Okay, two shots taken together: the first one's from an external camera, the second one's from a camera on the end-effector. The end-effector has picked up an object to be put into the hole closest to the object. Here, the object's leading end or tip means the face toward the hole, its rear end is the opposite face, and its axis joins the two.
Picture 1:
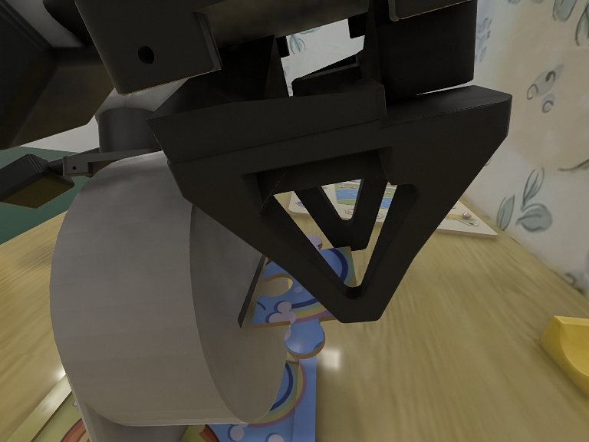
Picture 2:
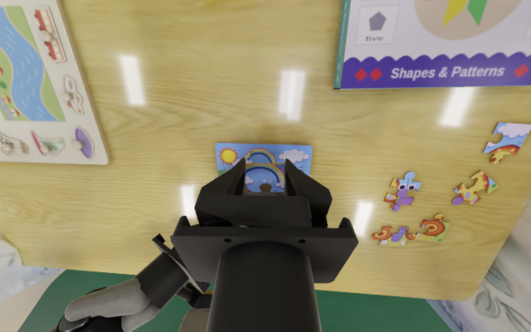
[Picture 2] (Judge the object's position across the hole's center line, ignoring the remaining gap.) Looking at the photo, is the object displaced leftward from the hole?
No

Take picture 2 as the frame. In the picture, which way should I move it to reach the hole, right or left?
left

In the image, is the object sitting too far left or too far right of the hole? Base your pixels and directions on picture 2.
Right

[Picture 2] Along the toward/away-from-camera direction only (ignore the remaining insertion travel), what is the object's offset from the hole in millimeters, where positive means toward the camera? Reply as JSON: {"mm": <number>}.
{"mm": -1.9}

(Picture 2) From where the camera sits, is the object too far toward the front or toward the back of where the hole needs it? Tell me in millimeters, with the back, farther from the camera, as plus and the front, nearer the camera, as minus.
+1.9 mm

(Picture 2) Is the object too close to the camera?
No.

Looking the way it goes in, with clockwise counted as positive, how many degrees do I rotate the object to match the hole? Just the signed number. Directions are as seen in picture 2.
+6
